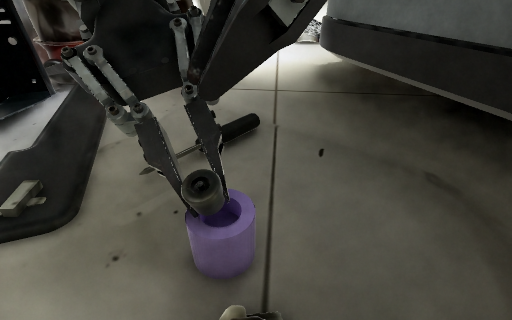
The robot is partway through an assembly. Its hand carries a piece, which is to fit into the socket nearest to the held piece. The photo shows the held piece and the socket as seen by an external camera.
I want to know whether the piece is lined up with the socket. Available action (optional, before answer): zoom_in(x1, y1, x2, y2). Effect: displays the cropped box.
zoom_in(160, 170, 260, 270)
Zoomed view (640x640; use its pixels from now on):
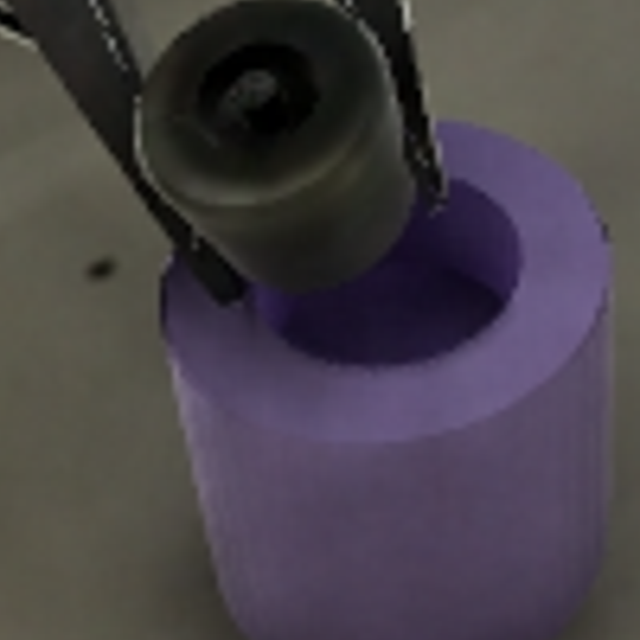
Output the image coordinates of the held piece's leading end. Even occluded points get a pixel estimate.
[319, 204]
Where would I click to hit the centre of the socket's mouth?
[388, 262]
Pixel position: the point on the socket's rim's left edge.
[251, 283]
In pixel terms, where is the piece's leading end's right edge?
[418, 180]
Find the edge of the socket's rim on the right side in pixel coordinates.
[521, 242]
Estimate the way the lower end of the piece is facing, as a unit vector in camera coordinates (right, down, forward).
[0.11, 0.58, 0.80]
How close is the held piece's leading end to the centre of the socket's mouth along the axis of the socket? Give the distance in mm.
3.1 mm
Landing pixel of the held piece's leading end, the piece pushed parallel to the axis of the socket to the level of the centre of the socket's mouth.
[322, 229]
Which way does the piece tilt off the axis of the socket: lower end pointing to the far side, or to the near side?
Far side
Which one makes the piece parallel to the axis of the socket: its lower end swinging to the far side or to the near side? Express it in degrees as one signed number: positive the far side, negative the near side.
-17.5
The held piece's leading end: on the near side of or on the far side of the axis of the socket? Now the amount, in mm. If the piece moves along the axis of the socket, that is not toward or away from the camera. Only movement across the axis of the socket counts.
5.2 mm to the far side
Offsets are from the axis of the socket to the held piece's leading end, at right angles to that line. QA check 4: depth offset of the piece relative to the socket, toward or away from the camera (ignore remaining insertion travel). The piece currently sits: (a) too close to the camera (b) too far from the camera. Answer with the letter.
b
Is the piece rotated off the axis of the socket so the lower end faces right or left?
Right
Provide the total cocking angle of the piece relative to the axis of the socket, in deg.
20.4
